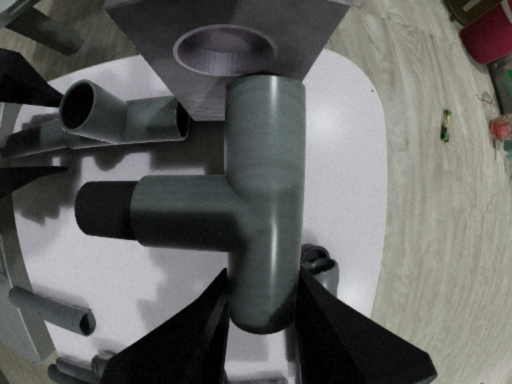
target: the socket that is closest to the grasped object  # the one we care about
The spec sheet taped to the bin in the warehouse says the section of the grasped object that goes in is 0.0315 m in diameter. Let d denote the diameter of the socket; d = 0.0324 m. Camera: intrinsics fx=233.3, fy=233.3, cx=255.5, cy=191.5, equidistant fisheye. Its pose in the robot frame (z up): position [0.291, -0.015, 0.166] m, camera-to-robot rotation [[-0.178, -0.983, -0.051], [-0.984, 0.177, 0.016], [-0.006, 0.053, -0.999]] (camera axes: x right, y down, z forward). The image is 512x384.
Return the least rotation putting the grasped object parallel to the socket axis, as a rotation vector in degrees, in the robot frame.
[1, 7, 0]
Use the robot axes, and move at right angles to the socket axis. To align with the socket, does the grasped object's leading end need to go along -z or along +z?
+z
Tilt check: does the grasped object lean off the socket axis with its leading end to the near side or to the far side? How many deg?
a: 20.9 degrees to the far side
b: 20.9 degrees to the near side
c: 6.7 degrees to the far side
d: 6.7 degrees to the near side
d
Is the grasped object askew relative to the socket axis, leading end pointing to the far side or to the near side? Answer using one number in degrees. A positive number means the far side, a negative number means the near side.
-6.7
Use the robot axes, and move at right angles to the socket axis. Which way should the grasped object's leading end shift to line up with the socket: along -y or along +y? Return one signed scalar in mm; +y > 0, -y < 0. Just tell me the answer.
13.8
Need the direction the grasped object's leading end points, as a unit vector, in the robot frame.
[0.98, -0.18, 0.12]
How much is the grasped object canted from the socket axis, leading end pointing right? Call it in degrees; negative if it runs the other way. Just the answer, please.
-0.3
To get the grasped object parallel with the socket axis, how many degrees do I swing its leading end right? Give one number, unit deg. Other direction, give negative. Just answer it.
0.3
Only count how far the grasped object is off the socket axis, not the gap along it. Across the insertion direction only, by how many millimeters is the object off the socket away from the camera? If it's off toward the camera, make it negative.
+16.1 mm
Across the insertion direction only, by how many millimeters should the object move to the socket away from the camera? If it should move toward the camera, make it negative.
-16.1 mm
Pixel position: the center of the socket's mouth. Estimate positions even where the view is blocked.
[225, 54]
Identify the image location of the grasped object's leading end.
[265, 87]
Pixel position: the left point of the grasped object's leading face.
[225, 86]
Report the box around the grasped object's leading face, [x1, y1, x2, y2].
[225, 74, 305, 96]
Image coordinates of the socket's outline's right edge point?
[273, 55]
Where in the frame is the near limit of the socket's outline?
[221, 27]
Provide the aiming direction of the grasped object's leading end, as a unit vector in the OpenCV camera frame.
[0.01, -0.99, -0.17]
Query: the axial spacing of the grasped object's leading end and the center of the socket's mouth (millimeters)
5.5 mm
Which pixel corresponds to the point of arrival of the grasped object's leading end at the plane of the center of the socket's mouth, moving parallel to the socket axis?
[265, 75]
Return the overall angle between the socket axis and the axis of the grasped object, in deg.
6.7 degrees
